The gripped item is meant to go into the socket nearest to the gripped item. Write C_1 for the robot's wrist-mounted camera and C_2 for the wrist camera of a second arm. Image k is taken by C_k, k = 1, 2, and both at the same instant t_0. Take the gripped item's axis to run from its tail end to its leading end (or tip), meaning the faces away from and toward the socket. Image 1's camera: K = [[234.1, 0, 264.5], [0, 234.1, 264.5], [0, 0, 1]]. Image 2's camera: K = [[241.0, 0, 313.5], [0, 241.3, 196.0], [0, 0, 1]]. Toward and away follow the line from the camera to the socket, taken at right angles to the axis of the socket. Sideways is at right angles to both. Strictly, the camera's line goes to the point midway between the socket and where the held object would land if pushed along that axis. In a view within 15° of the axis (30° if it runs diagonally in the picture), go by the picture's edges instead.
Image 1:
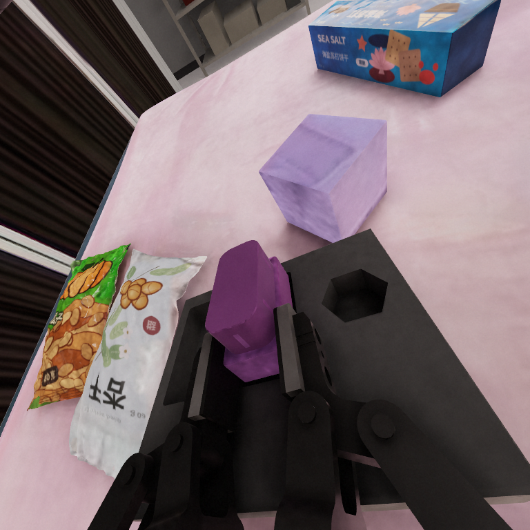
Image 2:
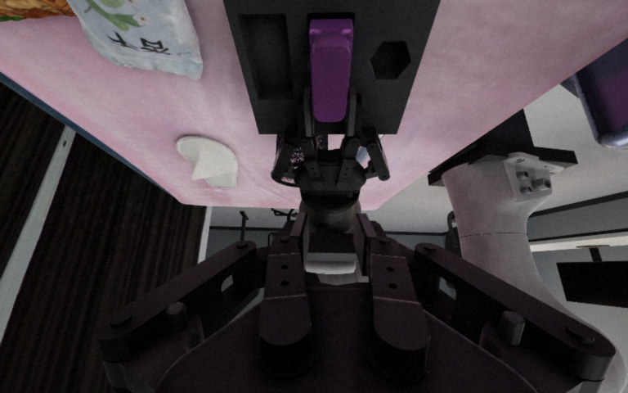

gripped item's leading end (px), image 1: [269, 320]
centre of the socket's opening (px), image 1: [268, 320]
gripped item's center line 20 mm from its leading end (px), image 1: [251, 299]
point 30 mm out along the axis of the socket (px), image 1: [242, 288]
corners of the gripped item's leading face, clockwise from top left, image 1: [248, 289], [288, 274], [301, 367], [243, 383]
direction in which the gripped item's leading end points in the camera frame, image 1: [0.46, 0.68, 0.56]
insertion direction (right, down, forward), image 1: [0.45, 0.67, 0.59]
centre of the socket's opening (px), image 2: [329, 62]
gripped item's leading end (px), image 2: [330, 64]
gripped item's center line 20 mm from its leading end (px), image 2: [330, 77]
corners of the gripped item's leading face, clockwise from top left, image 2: [310, 19], [352, 18], [346, 99], [313, 100]
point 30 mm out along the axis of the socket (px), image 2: [329, 82]
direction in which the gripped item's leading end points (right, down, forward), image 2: [0.04, -0.81, 0.59]
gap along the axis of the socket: 1.5 mm
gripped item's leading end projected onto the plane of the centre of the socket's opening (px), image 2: [330, 63]
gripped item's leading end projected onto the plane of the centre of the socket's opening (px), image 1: [270, 321]
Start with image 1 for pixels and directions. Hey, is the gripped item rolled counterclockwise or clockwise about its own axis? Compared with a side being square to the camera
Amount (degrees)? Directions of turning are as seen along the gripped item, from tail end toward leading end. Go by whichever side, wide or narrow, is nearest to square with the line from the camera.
29.3° clockwise
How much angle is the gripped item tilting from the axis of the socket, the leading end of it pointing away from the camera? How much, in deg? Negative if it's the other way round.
-1.7
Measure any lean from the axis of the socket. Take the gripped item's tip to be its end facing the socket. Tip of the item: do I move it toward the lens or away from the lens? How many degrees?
Away from the lens, 1.7°
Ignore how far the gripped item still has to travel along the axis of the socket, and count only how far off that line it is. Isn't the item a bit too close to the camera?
Yes
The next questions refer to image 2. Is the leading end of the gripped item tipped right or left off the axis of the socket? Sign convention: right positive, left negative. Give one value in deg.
+0.7
